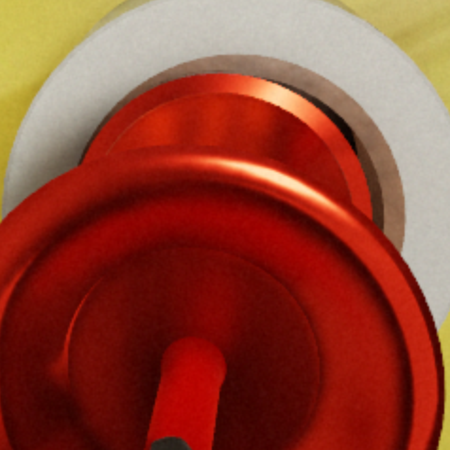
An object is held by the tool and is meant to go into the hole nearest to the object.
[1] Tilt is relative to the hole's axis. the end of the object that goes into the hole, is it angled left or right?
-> right

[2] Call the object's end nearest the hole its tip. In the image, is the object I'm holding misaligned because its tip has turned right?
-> Yes

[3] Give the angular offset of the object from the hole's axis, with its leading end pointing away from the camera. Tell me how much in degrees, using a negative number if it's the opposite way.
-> -1

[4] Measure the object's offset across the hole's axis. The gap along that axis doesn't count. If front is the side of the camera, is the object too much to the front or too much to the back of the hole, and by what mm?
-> Too much to the front, 2.7 mm.

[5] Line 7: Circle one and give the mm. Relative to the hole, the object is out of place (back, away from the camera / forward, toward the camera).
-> Forward, toward the camera, 2.7 mm

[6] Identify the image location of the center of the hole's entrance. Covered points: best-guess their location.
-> [237, 220]

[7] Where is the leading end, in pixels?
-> [221, 217]

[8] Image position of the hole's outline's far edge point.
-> [246, 360]

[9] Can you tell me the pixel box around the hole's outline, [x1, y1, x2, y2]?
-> [91, 76, 383, 359]

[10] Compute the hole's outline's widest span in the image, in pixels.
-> 294 px

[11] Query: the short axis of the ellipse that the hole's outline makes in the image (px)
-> 283 px

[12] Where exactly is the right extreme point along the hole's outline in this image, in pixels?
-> [384, 210]

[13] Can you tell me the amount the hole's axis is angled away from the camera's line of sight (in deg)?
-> 18°

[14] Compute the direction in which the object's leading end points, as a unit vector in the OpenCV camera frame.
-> [0.08, -0.14, 0.99]

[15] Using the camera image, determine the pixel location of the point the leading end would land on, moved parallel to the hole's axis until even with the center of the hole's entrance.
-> [220, 209]

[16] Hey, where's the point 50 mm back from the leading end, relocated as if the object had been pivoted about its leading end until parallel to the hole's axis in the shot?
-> [225, 309]
